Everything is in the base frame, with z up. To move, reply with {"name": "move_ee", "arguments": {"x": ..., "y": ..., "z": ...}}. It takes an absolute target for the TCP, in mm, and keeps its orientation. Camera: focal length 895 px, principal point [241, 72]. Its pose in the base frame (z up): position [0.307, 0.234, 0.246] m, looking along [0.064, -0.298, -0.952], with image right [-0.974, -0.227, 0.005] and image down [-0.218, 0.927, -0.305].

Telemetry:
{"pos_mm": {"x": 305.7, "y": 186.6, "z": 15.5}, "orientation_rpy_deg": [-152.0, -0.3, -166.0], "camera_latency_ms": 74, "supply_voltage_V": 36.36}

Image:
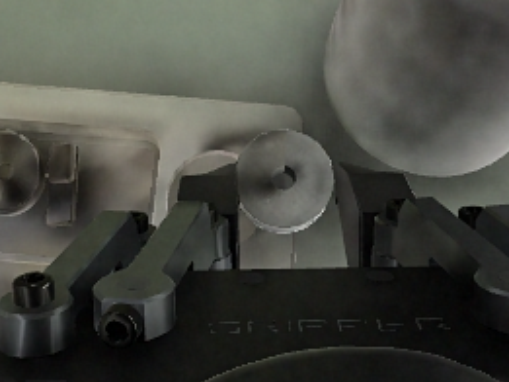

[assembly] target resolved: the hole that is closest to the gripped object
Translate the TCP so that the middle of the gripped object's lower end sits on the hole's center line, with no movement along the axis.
{"name": "move_ee", "arguments": {"x": 322.6, "y": 193.0, "z": 15.5}}
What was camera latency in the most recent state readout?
74 ms
